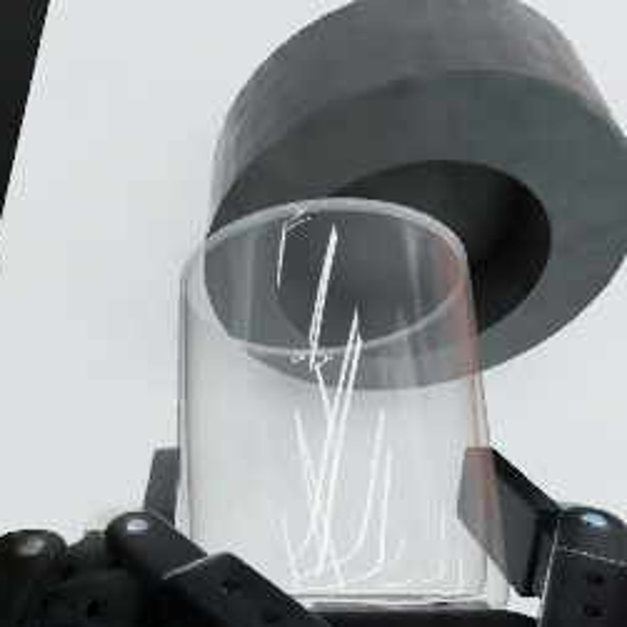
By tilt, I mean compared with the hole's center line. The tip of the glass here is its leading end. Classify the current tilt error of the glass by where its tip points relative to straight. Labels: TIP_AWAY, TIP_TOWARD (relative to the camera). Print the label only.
TIP_TOWARD
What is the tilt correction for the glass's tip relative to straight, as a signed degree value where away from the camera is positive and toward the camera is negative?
+13°
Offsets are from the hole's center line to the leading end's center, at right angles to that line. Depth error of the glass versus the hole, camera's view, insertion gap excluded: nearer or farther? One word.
nearer
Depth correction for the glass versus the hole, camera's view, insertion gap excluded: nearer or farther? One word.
farther
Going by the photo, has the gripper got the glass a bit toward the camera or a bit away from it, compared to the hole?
A bit toward the camera, 19.2 mm.
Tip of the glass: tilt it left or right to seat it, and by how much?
Left by 2°
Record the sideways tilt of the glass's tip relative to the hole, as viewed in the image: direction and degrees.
Right, 2°
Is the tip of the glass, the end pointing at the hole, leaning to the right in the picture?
Yes
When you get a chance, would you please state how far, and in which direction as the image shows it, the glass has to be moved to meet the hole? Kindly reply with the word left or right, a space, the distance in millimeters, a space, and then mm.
right 26.4 mm
